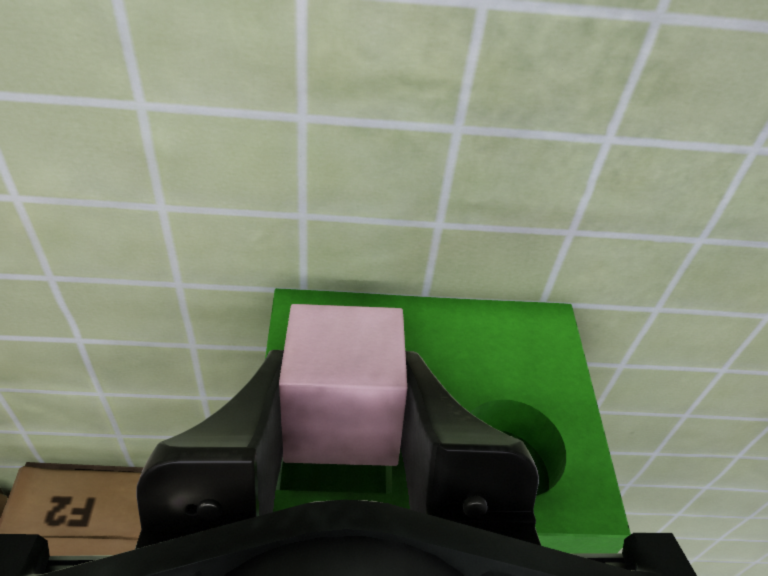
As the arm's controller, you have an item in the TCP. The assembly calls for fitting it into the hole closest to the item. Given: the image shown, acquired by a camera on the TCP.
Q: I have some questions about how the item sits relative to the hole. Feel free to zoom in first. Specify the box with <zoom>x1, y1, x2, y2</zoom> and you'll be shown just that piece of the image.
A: <zoom>210, 290, 430, 510</zoom>
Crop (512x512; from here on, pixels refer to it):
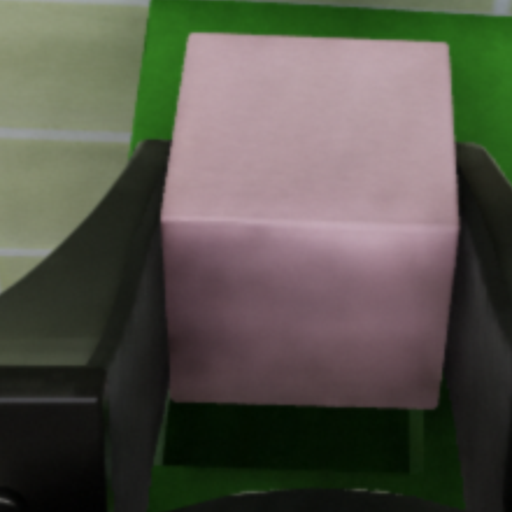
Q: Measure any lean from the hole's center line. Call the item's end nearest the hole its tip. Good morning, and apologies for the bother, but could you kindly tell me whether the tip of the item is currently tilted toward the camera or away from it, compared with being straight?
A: Toward
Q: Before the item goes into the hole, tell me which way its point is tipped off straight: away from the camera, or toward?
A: Toward
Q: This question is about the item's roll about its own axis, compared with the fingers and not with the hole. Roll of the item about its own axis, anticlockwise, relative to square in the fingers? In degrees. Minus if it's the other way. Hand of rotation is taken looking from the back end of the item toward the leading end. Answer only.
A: -1
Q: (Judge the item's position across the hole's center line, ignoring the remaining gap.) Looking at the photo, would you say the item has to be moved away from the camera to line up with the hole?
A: No
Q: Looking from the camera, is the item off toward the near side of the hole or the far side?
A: Far side
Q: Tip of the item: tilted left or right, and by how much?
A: Right by 2°
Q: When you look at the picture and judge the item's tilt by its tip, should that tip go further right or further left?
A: The tip should go further left.
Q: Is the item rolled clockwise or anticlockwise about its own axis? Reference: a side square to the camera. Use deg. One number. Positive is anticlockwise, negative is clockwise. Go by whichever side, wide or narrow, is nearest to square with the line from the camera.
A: 0
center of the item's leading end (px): (308, 305)
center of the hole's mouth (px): (293, 347)
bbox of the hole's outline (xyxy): [150, 232, 424, 474]
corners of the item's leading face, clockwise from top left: (194, 210), (430, 217), (437, 412), (169, 405)
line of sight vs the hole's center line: 29°
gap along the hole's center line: 5 mm
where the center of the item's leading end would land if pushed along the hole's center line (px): (307, 322)
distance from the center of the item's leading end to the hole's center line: 4 mm
